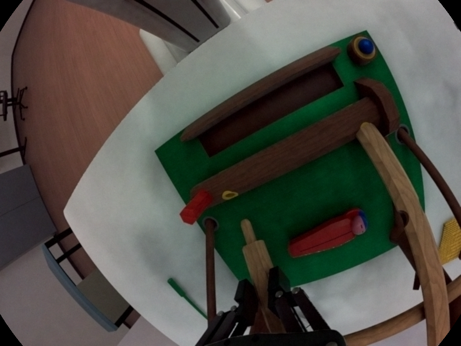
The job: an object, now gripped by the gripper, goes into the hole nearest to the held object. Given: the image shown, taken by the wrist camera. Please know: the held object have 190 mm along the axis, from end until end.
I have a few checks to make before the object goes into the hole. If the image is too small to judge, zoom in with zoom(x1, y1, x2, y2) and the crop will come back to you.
zoom(200, 170, 300, 270)
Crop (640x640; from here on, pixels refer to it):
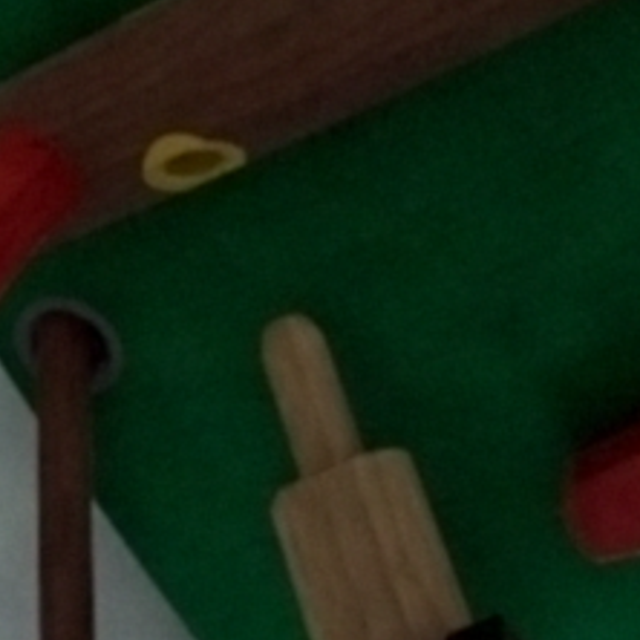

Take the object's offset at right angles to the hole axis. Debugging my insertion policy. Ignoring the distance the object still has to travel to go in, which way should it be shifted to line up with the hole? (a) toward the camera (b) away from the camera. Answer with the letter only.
a

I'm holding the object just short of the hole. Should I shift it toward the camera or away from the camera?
I should shift it toward the camera.

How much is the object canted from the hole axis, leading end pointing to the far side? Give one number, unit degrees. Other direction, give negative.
9

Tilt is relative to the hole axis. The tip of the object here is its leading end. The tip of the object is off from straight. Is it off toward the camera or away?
away

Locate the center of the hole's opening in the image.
(194, 166)

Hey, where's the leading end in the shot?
(285, 326)

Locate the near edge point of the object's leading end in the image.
(283, 314)

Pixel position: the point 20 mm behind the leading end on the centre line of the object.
(333, 465)

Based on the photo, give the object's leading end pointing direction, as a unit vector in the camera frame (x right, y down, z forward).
[-0.25, -0.72, 0.65]

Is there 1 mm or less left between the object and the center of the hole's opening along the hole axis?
No

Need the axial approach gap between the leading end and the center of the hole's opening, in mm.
24

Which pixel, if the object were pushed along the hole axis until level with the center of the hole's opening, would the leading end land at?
(249, 160)
